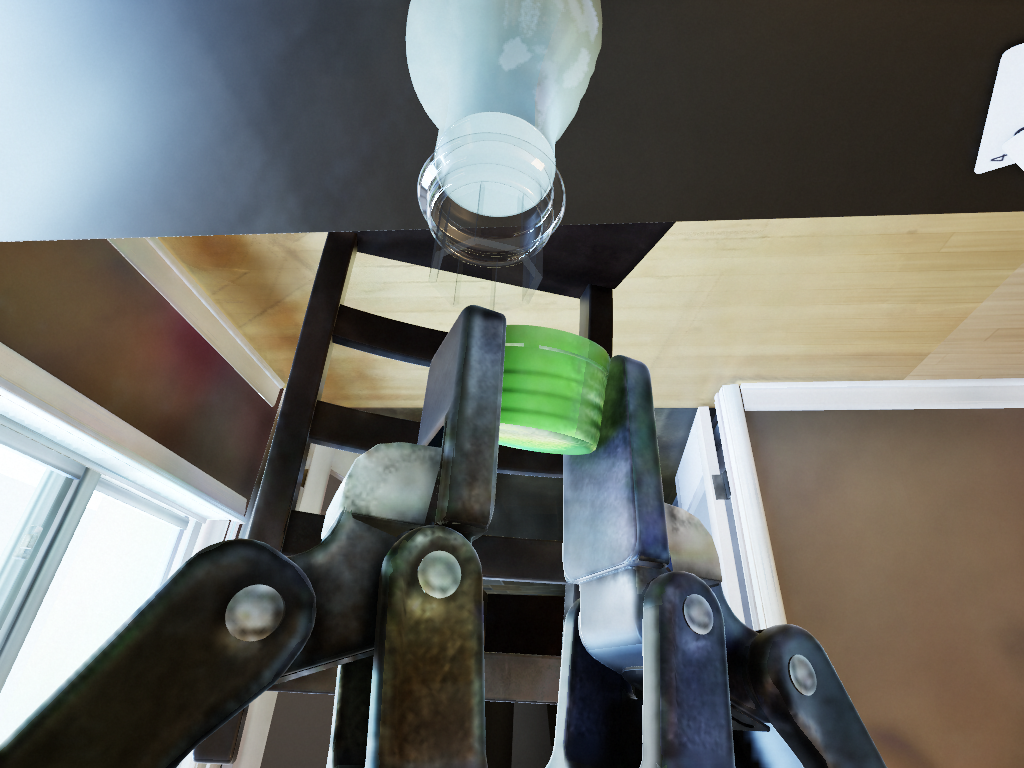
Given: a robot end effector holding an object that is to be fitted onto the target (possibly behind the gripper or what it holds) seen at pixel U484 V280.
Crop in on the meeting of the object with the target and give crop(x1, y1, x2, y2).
crop(390, 170, 700, 480)
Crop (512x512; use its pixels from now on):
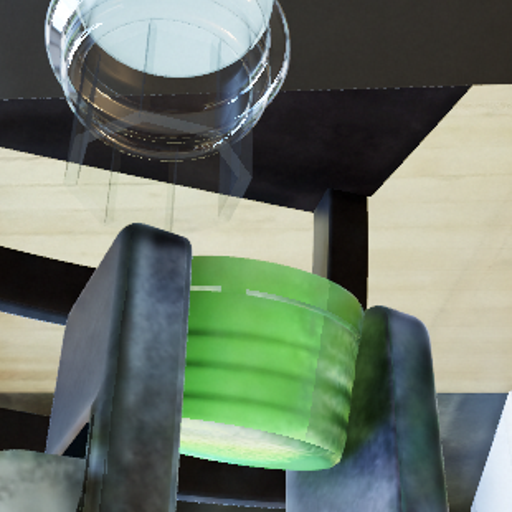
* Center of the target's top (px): [156, 181]
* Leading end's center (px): [250, 297]
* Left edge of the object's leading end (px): [138, 278]
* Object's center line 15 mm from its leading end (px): [229, 425]
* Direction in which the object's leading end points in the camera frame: [0.17, -0.96, 0.24]
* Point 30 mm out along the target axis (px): [134, 431]
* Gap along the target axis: 8 mm
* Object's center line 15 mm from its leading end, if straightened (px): [248, 415]
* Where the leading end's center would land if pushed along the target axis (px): [251, 242]
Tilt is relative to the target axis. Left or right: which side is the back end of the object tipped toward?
Left
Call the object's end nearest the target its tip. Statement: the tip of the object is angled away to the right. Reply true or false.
true
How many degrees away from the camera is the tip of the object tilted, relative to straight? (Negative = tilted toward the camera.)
-16.7°
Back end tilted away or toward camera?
away
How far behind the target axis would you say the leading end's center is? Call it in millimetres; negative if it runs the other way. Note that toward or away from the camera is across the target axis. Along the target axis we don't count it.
+10
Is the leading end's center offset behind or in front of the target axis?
Behind
